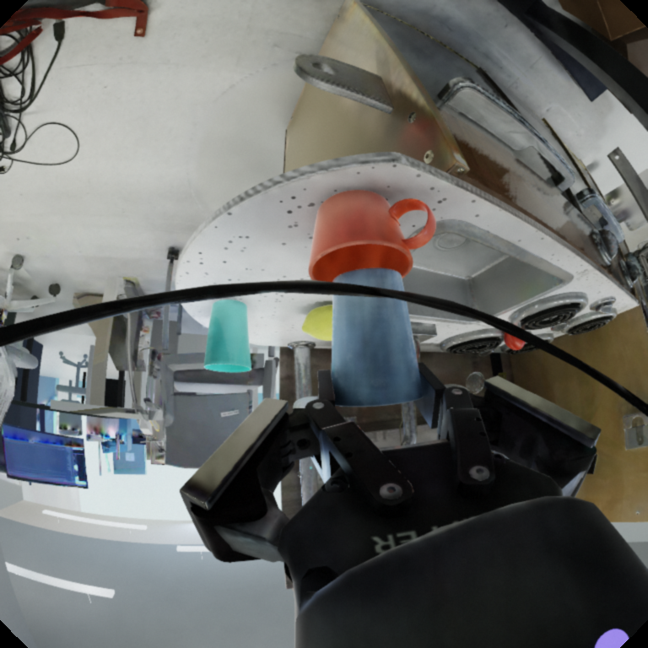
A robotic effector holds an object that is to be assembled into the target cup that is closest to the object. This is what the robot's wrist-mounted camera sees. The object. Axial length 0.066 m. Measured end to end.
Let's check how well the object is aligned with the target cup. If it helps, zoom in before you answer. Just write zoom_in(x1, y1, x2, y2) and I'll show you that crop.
zoom_in(230, 190, 490, 450)
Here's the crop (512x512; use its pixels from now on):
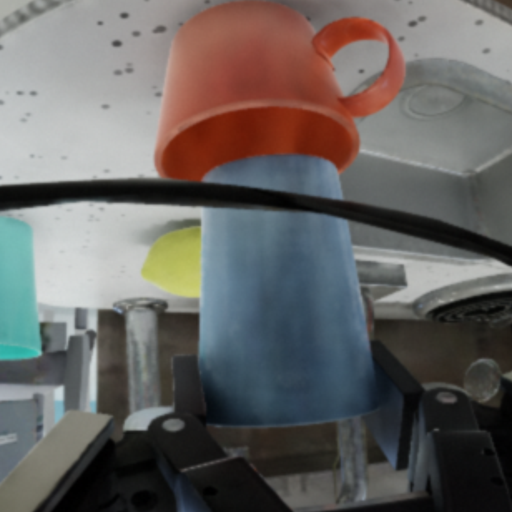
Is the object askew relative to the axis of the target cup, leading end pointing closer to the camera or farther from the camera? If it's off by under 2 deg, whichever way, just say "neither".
Closer
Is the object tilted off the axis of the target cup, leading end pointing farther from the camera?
No
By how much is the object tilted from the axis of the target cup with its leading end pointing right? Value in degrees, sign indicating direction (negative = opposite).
1
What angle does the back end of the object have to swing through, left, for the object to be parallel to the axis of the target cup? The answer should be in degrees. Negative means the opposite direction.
-1
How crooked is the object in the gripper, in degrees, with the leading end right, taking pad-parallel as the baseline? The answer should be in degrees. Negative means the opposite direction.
0
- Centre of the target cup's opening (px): (258, 159)
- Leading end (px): (269, 174)
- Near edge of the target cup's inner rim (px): (250, 108)
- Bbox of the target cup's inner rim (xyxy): [162, 107, 352, 198]
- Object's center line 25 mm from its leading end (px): (277, 263)
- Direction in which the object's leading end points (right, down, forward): [-0.06, -0.99, 0.14]
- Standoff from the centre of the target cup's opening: 4.9 mm
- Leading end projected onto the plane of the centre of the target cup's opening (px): (267, 158)
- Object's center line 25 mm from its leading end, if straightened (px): (278, 259)
